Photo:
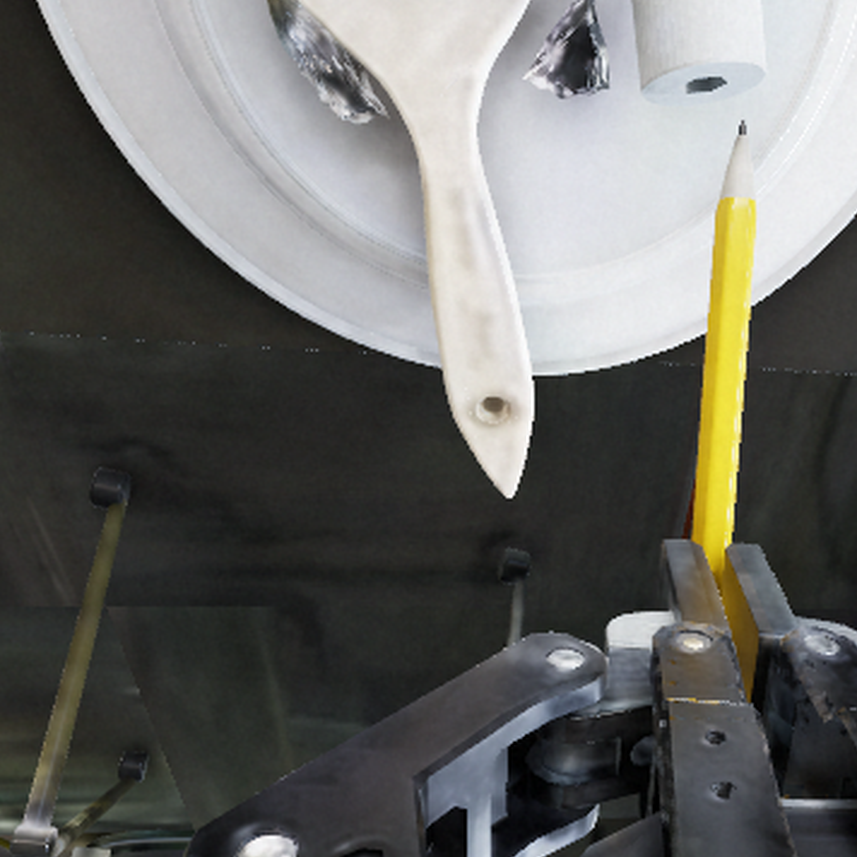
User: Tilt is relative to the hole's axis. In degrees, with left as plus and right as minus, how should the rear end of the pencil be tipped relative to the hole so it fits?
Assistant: -10°
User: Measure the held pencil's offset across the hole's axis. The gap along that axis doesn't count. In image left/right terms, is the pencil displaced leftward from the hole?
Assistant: No
